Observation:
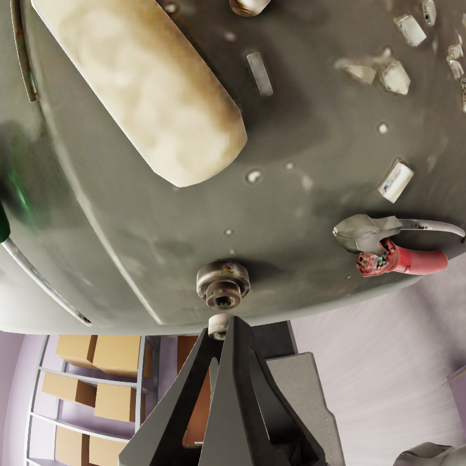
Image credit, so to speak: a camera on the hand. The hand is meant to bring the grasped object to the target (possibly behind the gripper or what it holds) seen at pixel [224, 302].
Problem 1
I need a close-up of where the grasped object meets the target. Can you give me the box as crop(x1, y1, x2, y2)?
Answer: crop(180, 260, 280, 360)
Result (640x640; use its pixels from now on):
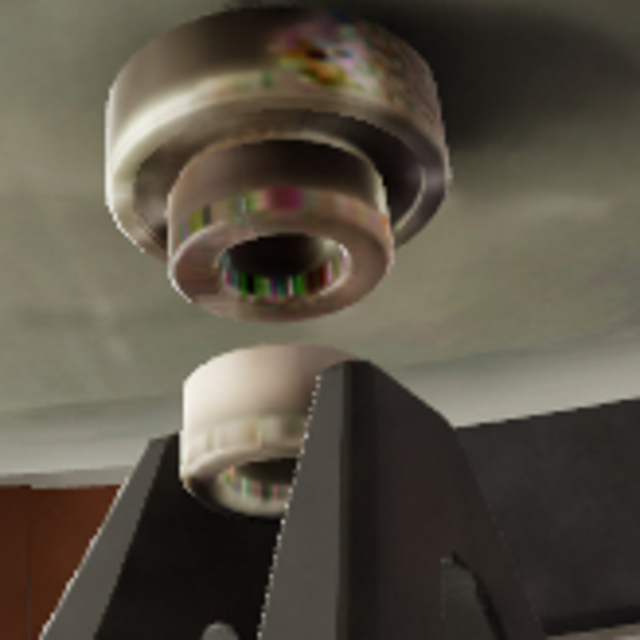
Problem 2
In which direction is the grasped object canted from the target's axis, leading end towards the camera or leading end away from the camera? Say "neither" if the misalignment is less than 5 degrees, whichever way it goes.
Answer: neither
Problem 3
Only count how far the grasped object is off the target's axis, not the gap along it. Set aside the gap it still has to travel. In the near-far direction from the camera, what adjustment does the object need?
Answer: Move it farther from the camera.
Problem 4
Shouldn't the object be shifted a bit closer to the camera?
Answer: No
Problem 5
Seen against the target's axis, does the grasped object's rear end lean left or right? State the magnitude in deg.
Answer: 4 degrees left
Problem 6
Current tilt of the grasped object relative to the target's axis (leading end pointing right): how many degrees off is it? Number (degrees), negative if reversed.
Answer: 4
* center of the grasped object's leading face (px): [288, 386]
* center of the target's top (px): [282, 274]
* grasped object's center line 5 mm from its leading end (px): [288, 442]
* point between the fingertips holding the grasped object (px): [297, 424]
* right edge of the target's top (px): [395, 264]
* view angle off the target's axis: 59 degrees
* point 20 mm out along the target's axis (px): [302, 489]
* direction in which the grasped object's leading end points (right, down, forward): [-0.03, -0.65, 0.76]
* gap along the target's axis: 12.2 mm
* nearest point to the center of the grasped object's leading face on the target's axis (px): [293, 401]
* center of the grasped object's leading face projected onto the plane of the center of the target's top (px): [276, 256]
